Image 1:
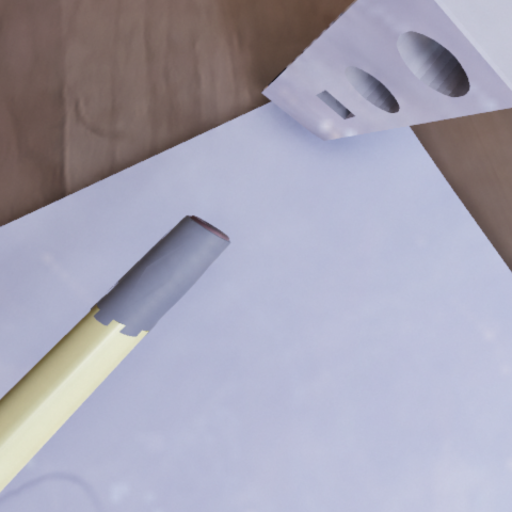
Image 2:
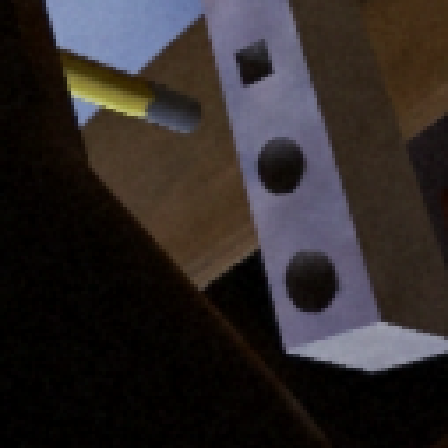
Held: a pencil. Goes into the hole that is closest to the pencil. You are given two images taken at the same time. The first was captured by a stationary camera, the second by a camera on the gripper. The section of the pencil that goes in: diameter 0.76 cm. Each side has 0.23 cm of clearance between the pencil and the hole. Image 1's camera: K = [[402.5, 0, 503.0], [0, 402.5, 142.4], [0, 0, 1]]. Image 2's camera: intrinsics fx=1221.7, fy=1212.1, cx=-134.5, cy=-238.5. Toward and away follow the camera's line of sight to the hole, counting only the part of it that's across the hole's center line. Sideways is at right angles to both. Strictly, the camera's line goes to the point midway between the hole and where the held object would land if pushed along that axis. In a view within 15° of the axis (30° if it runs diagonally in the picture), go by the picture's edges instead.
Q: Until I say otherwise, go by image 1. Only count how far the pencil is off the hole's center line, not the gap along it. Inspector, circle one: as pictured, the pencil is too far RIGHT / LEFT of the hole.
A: Left

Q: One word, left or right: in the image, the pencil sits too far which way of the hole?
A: left
